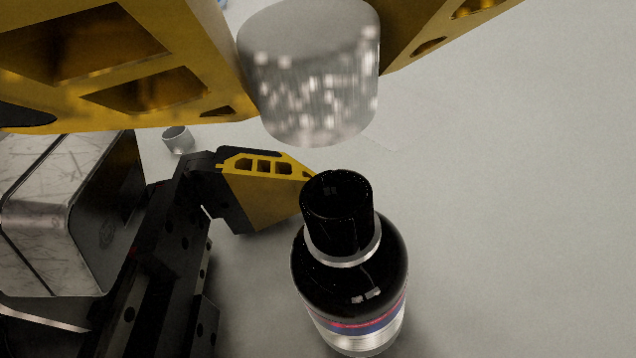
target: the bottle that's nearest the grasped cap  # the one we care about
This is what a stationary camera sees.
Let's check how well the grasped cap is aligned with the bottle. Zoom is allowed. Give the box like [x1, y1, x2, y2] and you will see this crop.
[160, 0, 490, 330]
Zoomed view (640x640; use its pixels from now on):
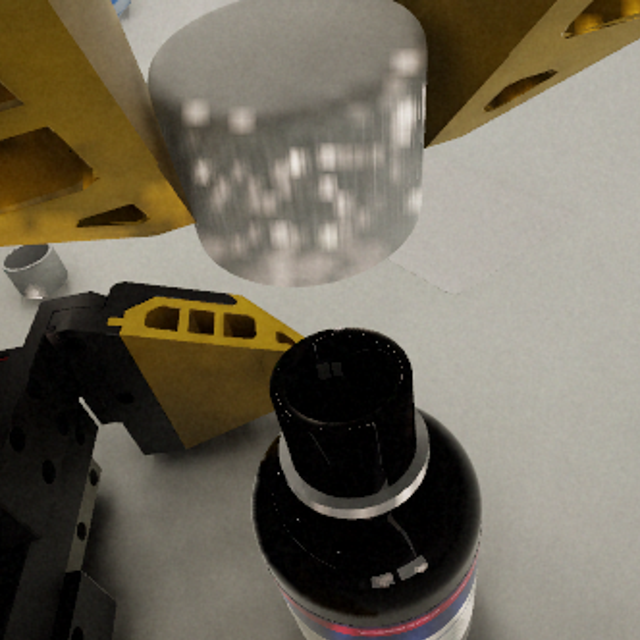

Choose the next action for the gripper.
Swing the grasped cap's top 2° to the left and 7° away from the viewer, pivoting on its bottom. Move the grasped cap 1 mm toward the viewer. Then push it straight on.

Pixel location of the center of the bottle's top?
(339, 376)

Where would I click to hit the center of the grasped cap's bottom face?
(307, 207)

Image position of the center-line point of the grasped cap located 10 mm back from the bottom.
(295, 132)

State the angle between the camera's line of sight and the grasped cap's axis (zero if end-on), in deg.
53

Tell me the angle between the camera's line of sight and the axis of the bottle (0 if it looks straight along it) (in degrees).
42

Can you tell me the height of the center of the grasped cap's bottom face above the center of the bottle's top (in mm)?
31

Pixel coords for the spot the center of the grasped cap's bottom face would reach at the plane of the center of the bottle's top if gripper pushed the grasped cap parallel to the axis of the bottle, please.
(339, 374)
